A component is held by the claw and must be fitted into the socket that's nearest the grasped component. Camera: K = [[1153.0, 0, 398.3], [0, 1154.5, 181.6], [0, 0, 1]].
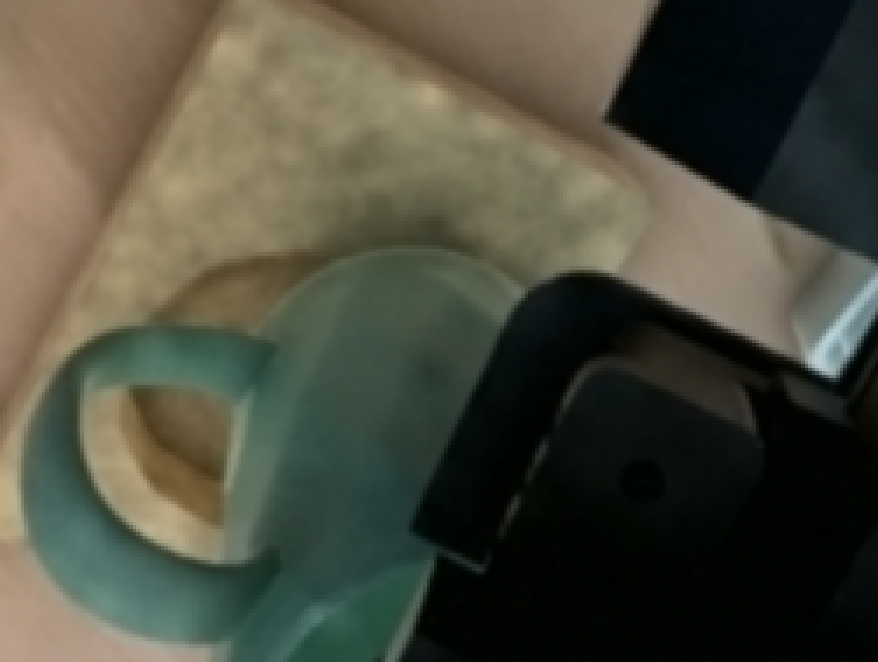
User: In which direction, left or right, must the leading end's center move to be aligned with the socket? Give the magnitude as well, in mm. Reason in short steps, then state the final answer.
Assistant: Leading end at (397, 390), socket at (285, 400)
Gap along the axis ≈ 9.7 mm
Pushed straight in, it lands at (391, 367)
Its miss has a component of 110.2 px right
Scale that way ≈ 4.5 px/mm
Offset = 110.2 / 4.5 = 24.5 mm
Final answer: left, 24.5 mm
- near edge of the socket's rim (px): (253, 253)
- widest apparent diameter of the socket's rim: 330 px
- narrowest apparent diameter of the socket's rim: 281 px
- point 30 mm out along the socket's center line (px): (294, 479)
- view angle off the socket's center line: 31 degrees
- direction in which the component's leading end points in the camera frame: [-0.16, -0.36, 0.92]
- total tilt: 1 degree
